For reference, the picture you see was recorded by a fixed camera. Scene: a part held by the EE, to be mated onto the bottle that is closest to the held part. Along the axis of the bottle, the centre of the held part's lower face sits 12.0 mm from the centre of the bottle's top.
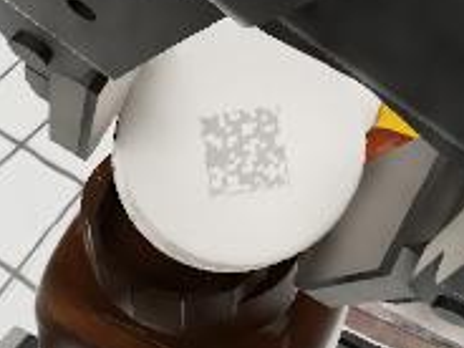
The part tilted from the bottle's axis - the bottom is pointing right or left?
Left

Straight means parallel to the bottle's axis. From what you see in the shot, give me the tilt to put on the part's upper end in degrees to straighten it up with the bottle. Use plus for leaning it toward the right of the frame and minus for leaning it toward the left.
-7°

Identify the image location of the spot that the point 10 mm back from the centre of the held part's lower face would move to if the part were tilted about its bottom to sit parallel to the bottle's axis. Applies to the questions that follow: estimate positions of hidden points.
[237, 107]

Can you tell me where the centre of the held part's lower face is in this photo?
[231, 150]

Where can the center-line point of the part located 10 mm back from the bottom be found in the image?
[242, 139]

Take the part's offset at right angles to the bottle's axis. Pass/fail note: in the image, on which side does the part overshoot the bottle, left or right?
Right

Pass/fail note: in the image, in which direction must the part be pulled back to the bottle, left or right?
Left

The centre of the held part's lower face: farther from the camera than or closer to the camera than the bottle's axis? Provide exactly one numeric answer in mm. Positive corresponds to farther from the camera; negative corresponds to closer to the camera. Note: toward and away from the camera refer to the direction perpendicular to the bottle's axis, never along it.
4.7

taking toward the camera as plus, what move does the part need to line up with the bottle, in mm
+4.7 mm

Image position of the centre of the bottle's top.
[183, 216]

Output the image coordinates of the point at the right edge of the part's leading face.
[345, 162]

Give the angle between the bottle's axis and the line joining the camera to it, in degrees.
36°

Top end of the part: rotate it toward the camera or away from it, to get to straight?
Away

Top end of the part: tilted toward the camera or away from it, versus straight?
Toward

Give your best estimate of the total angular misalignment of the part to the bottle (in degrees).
32°
